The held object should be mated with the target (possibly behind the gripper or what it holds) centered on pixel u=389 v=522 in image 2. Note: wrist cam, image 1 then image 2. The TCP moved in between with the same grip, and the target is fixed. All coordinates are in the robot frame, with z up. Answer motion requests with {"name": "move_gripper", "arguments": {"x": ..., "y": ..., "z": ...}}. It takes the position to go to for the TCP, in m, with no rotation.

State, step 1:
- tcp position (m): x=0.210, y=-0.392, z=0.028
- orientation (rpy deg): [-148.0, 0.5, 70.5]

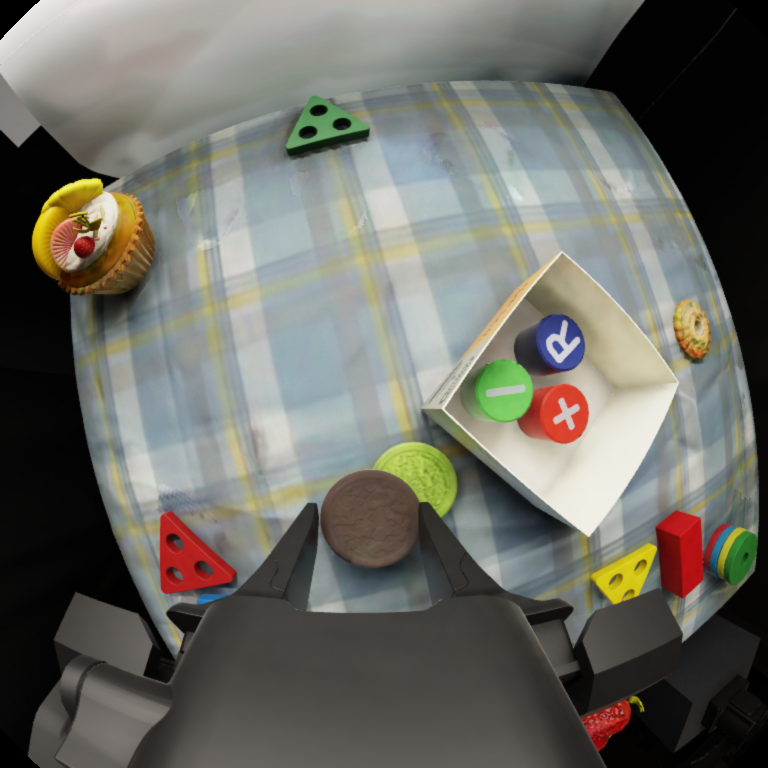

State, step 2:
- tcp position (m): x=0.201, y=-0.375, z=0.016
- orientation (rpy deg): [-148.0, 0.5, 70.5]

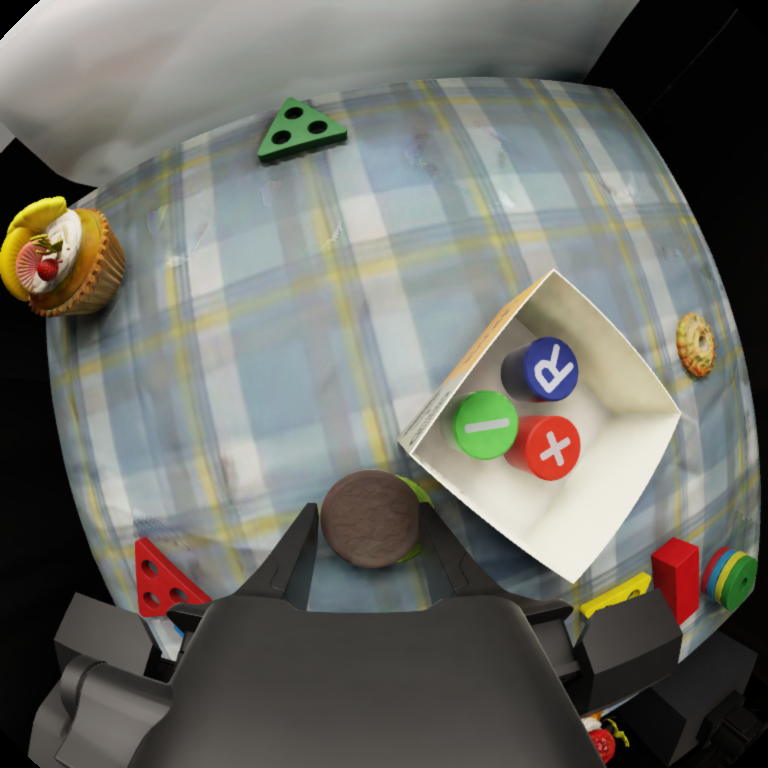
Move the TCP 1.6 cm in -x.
{"name": "move_gripper", "arguments": {"x": 0.185, "y": -0.375, "z": 0.016}}
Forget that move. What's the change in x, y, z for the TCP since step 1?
x=-0.009, y=0.017, z=-0.012
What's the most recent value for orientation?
[-148.0, 0.5, 70.5]
